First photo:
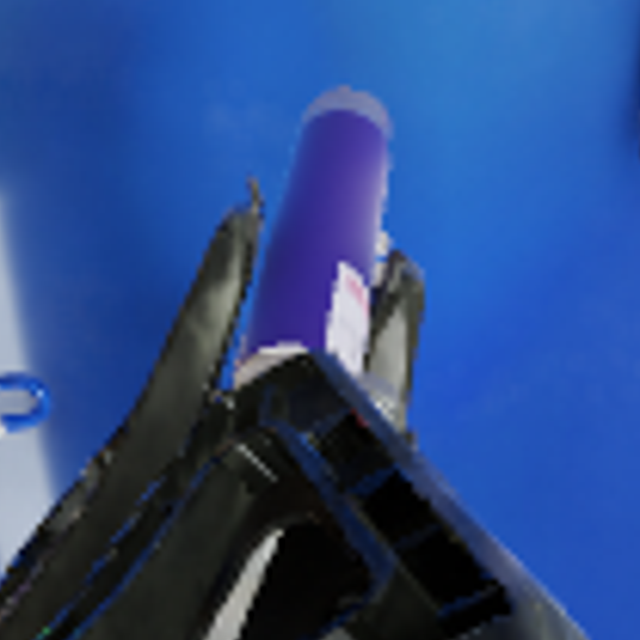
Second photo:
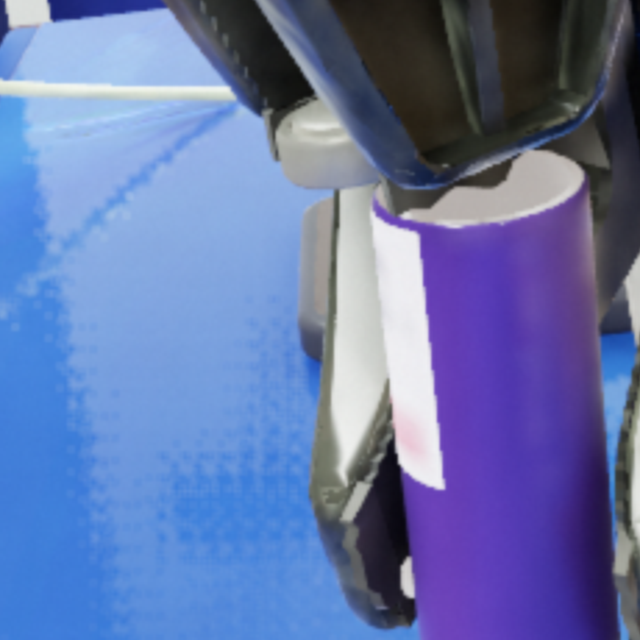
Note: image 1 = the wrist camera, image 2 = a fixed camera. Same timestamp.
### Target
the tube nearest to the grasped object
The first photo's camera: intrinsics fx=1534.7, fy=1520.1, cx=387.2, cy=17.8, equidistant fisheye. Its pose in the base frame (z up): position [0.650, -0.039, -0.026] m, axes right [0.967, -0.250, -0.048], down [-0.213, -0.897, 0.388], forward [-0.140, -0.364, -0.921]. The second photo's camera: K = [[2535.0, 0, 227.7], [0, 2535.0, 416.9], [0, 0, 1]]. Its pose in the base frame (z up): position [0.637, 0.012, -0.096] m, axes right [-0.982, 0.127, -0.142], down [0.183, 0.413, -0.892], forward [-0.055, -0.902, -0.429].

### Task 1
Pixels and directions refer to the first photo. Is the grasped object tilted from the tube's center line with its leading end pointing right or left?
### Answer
Left

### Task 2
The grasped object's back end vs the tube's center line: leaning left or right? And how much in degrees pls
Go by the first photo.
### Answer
Right, 4 degrees

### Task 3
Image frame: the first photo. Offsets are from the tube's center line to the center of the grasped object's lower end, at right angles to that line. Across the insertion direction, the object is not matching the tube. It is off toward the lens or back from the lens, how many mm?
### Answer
Toward the lens, 1.5 mm.

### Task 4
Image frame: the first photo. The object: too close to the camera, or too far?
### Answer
Too close

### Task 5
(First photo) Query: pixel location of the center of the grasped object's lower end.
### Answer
(359, 405)

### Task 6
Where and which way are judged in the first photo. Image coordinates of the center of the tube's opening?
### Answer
(293, 393)

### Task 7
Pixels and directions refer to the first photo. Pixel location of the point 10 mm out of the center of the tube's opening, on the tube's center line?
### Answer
(282, 454)

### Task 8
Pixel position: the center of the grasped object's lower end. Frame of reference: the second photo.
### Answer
(357, 162)

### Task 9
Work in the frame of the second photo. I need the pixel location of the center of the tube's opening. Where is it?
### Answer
(479, 186)

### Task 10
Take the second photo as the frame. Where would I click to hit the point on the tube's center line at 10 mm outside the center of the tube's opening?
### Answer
(461, 22)

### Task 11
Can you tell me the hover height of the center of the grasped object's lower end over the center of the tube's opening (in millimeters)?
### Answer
2.4 mm

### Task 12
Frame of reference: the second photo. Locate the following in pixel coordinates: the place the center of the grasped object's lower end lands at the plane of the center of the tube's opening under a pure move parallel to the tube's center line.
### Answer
(362, 200)

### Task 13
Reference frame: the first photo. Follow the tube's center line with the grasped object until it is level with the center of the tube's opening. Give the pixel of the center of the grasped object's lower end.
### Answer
(361, 391)

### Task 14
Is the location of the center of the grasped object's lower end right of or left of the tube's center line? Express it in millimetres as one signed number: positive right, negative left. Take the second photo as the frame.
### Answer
-6.9

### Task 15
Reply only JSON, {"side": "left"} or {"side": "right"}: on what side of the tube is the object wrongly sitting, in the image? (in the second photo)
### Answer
{"side": "left"}
